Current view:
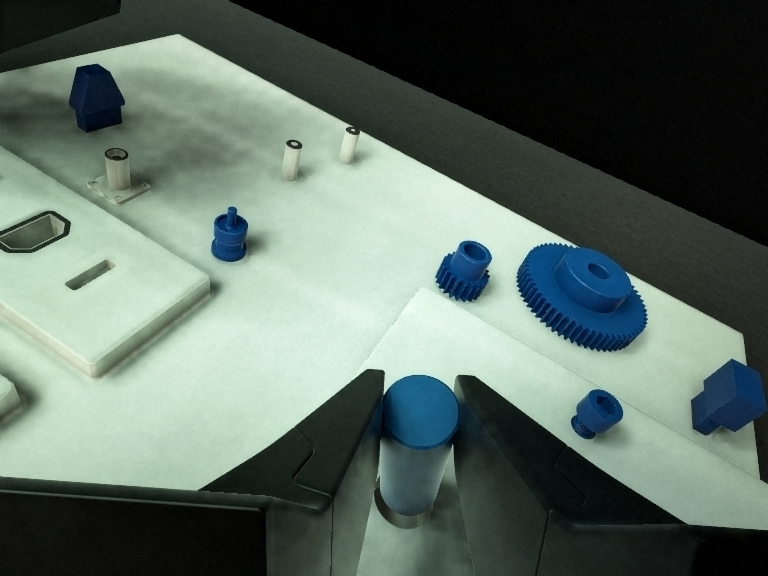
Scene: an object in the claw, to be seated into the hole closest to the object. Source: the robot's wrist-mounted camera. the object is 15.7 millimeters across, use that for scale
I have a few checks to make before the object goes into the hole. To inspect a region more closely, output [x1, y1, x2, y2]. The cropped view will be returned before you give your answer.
[330, 290, 590, 550]
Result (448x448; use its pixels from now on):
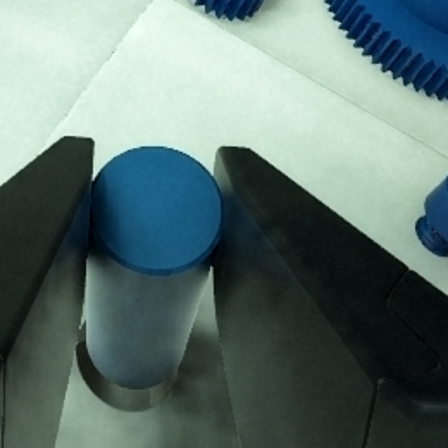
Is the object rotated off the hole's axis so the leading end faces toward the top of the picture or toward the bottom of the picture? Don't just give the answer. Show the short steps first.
Leading end at (135, 337)
30 mm back along its center line: (146, 267)
If it were straight, that would be at (203, 244)
The difference has a component of 26.3 px toward the bottom of the picture
At about 6.92 px/mm, that's 26.3 / 6.92 = 3.8 mm
Its top leans asin(3.8 / 30) = 7° that way, so its leading end points toward the top of the picture
So: up
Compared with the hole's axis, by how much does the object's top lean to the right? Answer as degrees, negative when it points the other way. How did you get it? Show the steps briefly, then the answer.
Leading end at (135, 337)
30 mm back along its center line: (146, 267)
If it were straight, that would be at (203, 244)
The difference has a component of 56.6 px to the left
At about 7.17 px/mm, that's 56.6 / 7.17 = 7.9 mm
Its top leans asin(7.9 / 30) = 15° that way, so its leading end points to the right
So: -15
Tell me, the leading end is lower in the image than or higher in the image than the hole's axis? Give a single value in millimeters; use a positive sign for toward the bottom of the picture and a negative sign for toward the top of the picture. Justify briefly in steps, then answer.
Leading end at (135, 337), hole at (127, 355)
Gap along the axis ≈ 3.0 mm
Pushed straight in, it lands at (129, 345)
Its miss has a component of 10.4 px toward the top of the picture
Scale that way ≈ 6.22 px/mm
Offset = 10.4 / 6.22 = 1.7 mm
So: -1.7
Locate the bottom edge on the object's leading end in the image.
(137, 390)
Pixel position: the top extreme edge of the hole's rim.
(126, 304)
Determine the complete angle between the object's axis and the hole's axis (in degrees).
17°
